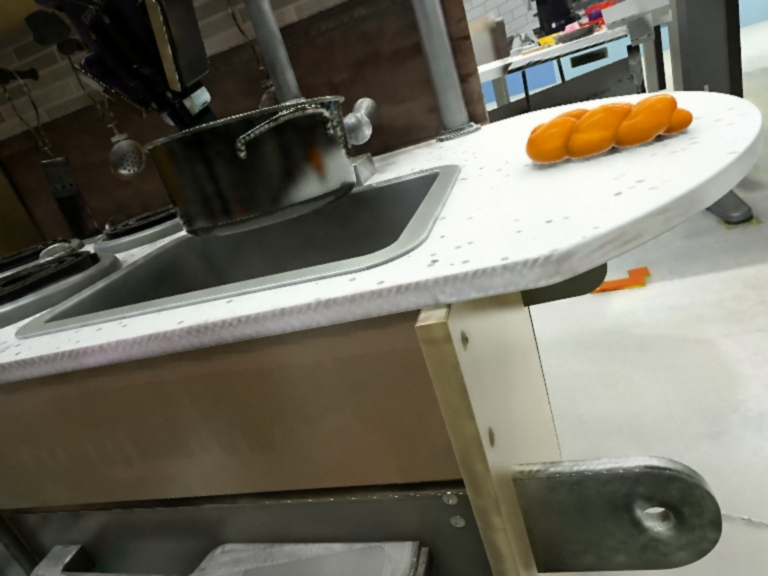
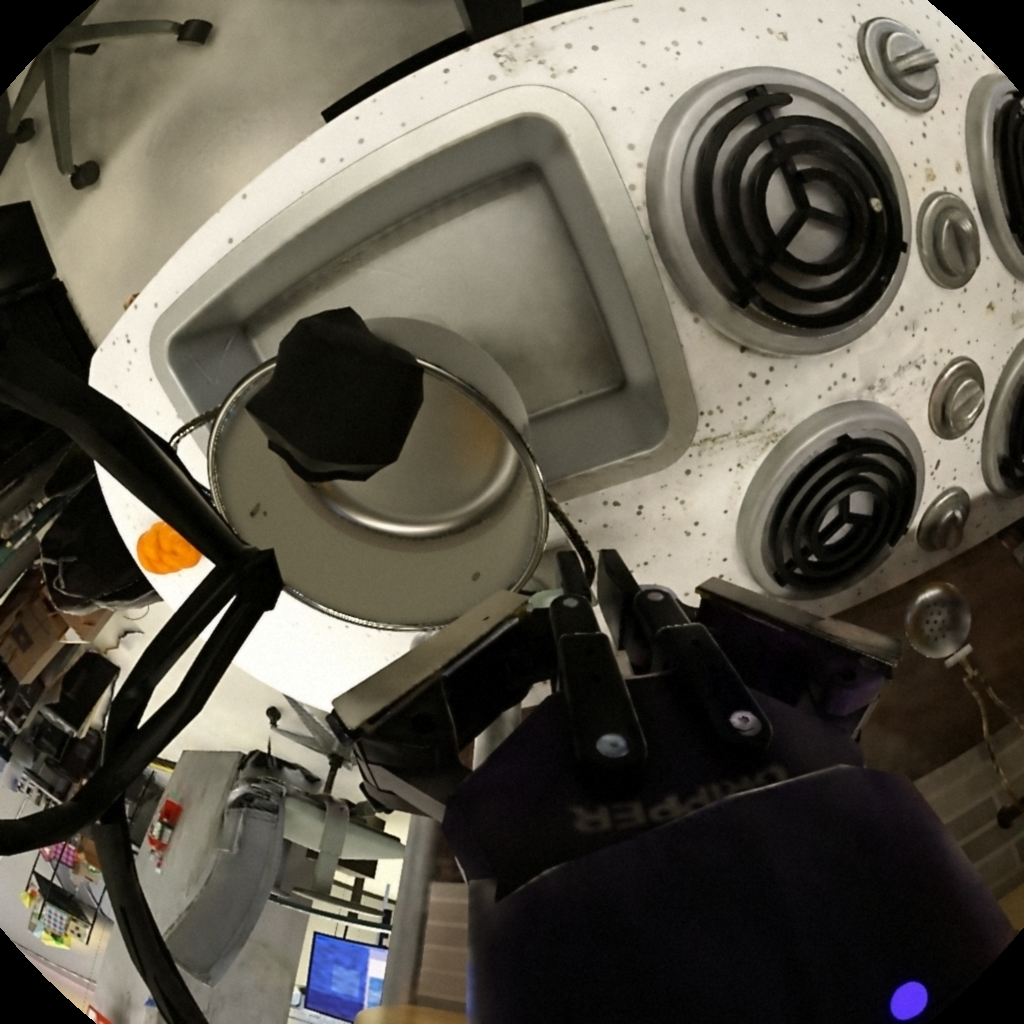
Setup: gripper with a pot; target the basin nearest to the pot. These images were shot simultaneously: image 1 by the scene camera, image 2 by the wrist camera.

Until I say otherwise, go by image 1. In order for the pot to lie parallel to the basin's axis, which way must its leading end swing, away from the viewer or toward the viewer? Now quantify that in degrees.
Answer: Away, 3.3°
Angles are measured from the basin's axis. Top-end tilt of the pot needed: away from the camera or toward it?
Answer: The top end needs tilting 3.3° toward the camera.
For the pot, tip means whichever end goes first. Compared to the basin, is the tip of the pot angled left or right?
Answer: Left.
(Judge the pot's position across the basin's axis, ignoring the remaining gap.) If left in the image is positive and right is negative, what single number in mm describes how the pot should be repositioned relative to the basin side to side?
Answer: +17.6 mm
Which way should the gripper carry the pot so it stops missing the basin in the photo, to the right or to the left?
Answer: It should carry it to the left.
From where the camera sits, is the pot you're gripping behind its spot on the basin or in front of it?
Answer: Behind
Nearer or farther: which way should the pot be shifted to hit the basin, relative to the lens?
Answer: Nearer
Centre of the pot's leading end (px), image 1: (275, 214)
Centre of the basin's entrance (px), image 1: (256, 239)
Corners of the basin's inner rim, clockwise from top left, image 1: (29, 326), (188, 234), (444, 167), (391, 249)
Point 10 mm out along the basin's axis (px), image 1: (250, 224)
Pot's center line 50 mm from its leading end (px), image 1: (251, 140)
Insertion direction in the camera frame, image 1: [0.29, 0.89, 0.35]
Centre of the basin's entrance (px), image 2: (385, 377)
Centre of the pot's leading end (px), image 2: (402, 436)
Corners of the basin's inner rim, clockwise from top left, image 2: (157, 349), (551, 104), (676, 441), (304, 567)
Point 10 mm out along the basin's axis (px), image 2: (378, 384)
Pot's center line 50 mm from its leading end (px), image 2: (371, 503)
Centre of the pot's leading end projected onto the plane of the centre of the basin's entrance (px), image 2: (406, 430)
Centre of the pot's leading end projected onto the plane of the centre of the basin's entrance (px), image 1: (279, 224)
